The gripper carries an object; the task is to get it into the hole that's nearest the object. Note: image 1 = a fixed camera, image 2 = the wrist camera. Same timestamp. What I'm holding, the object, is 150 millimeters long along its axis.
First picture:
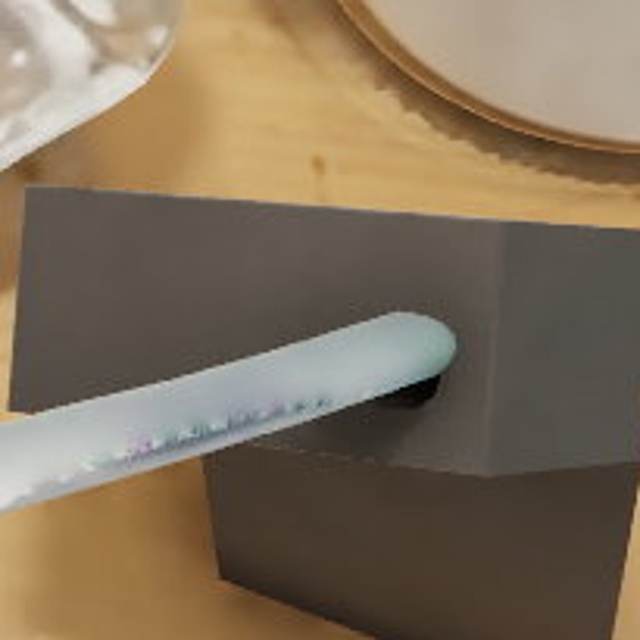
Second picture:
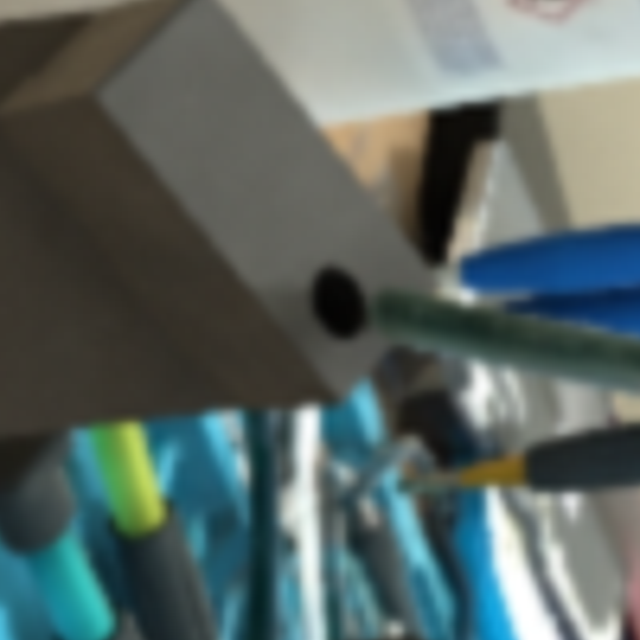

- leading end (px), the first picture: [428, 339]
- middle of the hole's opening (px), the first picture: [392, 367]
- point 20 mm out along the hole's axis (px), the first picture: [214, 373]
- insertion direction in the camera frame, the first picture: [0.49, 0.06, 0.87]
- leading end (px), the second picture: [381, 312]
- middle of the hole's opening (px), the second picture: [338, 302]
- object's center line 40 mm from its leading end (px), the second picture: [591, 363]
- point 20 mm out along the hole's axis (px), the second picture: [443, 292]
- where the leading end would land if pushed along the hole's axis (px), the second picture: [373, 313]
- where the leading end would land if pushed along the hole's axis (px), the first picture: [440, 339]

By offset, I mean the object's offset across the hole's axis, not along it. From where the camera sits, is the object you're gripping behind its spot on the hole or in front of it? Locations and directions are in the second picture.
Behind

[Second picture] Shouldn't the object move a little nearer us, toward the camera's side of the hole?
Yes

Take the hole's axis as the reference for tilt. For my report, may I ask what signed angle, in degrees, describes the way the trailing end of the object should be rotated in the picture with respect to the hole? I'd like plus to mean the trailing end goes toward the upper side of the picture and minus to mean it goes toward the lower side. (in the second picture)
+9°

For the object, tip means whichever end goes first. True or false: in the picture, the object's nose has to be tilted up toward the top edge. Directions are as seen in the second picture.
False

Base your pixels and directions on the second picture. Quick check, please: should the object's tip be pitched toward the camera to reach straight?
Yes

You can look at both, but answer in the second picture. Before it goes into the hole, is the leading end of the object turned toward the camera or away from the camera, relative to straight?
away
